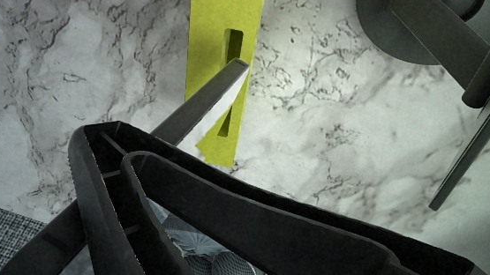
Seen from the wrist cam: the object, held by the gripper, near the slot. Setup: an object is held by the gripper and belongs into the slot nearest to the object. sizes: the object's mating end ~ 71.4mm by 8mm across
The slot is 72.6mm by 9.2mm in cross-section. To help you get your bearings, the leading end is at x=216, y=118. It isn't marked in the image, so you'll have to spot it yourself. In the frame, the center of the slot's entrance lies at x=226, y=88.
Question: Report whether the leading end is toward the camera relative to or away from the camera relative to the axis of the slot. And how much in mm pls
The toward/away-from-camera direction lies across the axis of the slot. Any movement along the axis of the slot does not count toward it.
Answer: 1 mm toward

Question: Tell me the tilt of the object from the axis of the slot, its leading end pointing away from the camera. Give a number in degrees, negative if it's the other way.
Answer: 18

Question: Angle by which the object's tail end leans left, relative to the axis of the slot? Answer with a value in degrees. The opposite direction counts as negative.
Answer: 12

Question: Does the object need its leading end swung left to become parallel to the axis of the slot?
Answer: yes

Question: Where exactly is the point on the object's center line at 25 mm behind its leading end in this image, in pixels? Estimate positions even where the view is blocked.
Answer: x=198, y=140

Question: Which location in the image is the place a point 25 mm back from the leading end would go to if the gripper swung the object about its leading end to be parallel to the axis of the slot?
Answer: x=205, y=157

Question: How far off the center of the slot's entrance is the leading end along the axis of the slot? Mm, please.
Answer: 24 mm

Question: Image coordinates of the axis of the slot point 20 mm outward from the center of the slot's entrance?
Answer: x=218, y=114

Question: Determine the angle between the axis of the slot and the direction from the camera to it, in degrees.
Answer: 41

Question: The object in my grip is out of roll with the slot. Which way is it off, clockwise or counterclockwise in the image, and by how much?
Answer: Clockwise, by 14°.

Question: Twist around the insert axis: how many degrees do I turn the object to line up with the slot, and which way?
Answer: 14°, counterclockwise

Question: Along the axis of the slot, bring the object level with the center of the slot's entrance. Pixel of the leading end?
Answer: x=225, y=87

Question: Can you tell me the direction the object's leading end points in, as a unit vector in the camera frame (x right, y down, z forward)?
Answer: [0.29, -0.30, 0.91]

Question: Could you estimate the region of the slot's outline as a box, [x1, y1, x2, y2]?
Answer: [211, 27, 243, 137]

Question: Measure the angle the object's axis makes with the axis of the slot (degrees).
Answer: 22

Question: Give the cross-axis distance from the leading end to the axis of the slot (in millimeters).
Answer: 1
